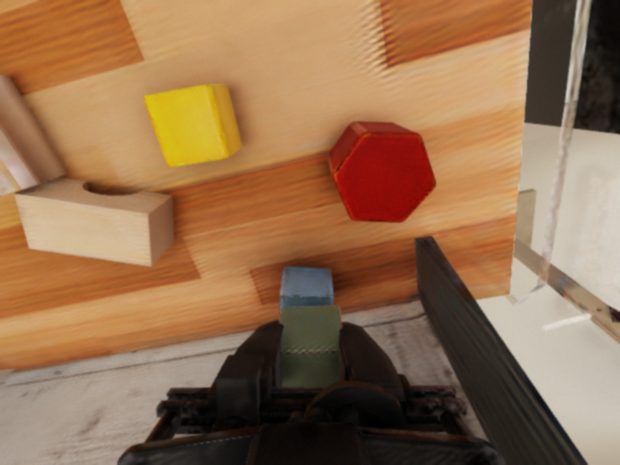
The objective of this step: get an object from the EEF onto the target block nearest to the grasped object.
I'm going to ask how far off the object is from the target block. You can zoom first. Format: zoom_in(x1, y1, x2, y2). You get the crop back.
zoom_in(220, 260, 380, 420)
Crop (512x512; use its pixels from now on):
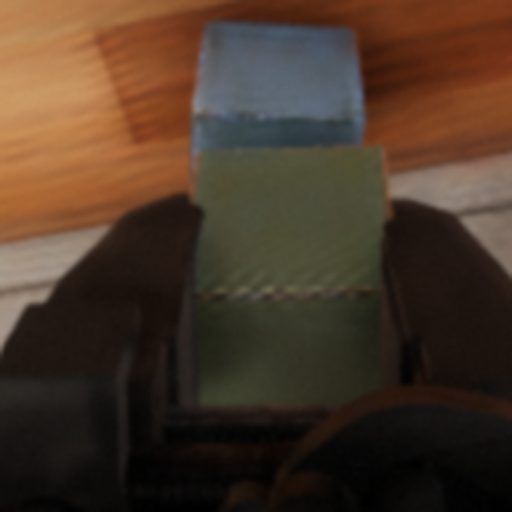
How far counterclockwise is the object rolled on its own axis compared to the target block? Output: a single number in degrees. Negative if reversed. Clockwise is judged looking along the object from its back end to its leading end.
+7
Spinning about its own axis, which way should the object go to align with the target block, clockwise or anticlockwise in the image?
It should go clockwise.
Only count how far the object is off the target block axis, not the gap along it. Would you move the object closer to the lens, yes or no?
No
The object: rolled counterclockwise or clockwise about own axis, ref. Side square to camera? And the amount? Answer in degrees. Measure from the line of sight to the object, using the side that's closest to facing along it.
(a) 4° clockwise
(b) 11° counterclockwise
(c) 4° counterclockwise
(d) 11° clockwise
c
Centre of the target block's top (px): (273, 183)
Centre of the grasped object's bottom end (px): (293, 216)
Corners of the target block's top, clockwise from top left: (190, 111), (366, 120), (350, 251), (187, 242)
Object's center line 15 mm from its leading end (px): (292, 287)
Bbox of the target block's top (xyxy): [187, 111, 366, 251]
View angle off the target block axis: 42°
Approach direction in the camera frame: [0.01, -0.44, 0.90]
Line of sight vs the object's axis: 43°
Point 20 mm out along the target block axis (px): (270, 272)
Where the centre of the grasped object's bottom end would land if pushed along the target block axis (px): (294, 175)
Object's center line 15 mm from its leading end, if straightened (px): (293, 288)
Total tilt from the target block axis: 1°
